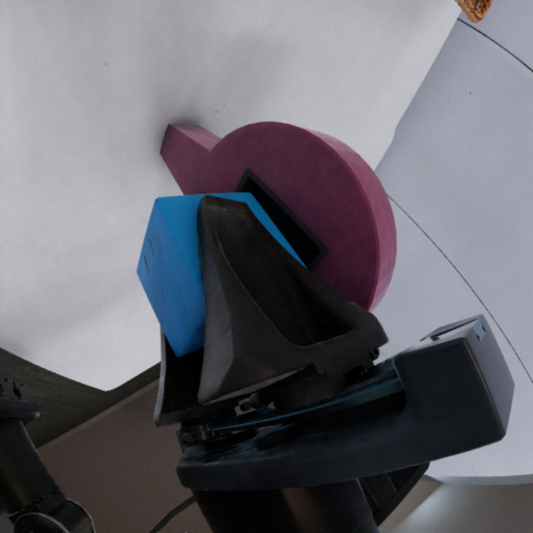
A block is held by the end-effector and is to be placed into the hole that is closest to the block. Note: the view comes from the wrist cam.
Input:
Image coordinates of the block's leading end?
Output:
(253, 260)
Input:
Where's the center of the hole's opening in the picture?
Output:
(257, 248)
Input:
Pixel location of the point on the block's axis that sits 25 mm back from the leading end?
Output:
(213, 271)
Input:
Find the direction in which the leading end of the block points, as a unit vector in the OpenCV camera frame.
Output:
[0.69, -0.21, 0.69]
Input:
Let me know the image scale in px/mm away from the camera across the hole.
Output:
1.4
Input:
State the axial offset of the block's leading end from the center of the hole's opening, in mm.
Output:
3.3 mm
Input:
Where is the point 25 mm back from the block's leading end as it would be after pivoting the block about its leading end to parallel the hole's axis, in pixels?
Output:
(215, 275)
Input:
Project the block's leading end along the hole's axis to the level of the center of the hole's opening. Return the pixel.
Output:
(257, 259)
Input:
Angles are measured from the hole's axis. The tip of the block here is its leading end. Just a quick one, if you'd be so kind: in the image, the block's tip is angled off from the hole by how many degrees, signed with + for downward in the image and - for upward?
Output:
+4.0°
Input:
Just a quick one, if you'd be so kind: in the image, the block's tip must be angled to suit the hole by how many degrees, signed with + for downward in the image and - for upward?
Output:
-4.0°
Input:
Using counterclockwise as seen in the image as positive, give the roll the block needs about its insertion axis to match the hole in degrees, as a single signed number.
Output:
4.0
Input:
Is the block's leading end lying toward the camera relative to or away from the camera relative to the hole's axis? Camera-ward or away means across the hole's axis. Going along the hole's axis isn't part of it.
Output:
away
